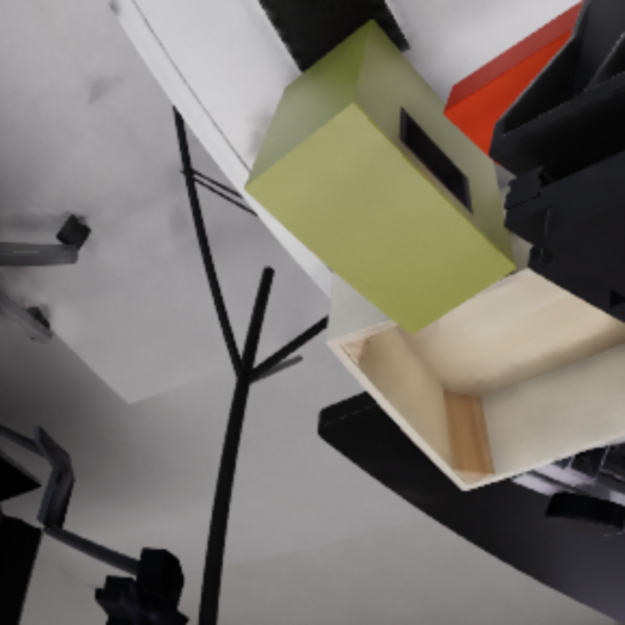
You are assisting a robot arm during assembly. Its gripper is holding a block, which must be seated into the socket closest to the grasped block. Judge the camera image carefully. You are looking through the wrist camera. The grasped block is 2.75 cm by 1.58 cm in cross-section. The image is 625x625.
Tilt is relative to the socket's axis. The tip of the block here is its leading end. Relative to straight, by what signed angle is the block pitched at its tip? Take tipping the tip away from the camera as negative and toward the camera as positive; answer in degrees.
-19°

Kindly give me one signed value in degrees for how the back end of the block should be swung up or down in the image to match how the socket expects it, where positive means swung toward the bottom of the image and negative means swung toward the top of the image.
-3°

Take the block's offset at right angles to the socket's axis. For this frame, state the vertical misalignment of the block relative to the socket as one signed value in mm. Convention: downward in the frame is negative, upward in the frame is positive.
+1.8 mm
